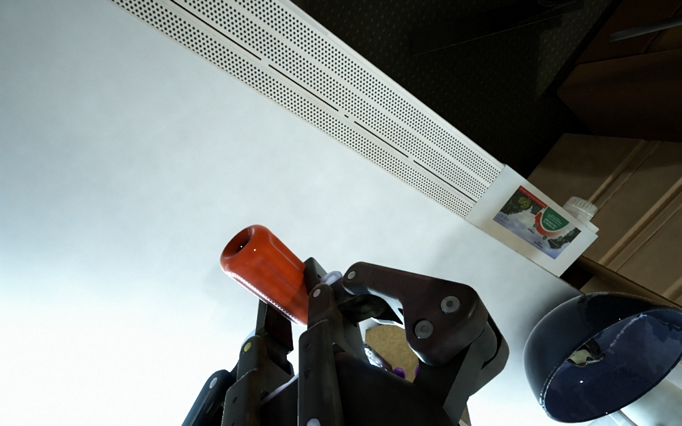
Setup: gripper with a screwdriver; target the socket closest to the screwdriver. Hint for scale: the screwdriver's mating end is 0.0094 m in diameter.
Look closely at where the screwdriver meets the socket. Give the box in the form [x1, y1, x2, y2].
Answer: [330, 310, 430, 410]
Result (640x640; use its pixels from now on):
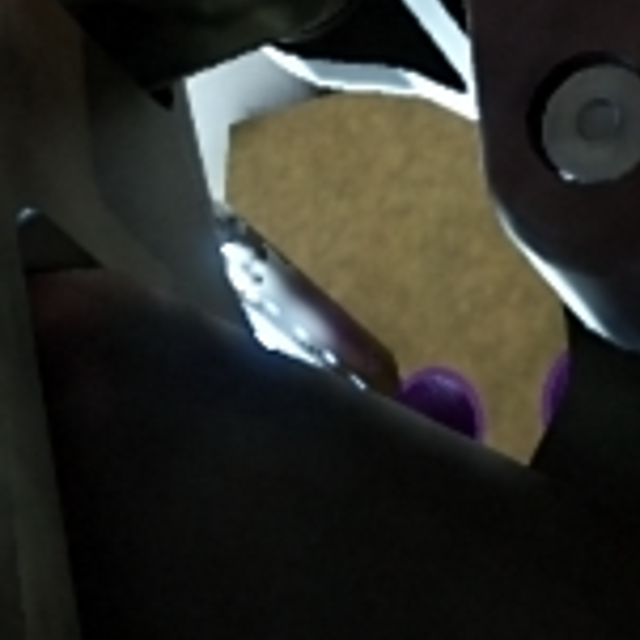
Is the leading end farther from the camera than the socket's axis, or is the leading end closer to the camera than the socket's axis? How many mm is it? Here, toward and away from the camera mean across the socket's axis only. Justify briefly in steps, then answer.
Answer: Leading end at (402, 408), socket at (430, 434)
Gap along the axis ≈ 6.5 mm
Pushed straight in, it lands at (427, 428)
Its miss has a component of 5.5 px farther from the camera
Scale that way ≈ 6.4 px/mm
Offset = 5.5 / 6.4 = 0.9 mm
So: Farther, 0.9 mm
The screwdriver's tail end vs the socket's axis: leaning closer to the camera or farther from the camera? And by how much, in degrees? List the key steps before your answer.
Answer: If it were straight, the screwdriver would be seen about 38° from end-on
It's seen about 29° from end-on
Its tail end leans 38 - 29 = 9° closer to the camera, so its leading end points farther from the camera
So: Closer, 9°
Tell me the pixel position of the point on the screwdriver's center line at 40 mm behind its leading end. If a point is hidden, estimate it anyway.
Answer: (271, 296)
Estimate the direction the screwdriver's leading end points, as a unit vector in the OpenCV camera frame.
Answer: [0.52, 0.68, 0.51]
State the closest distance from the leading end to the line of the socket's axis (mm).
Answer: 0.9 mm
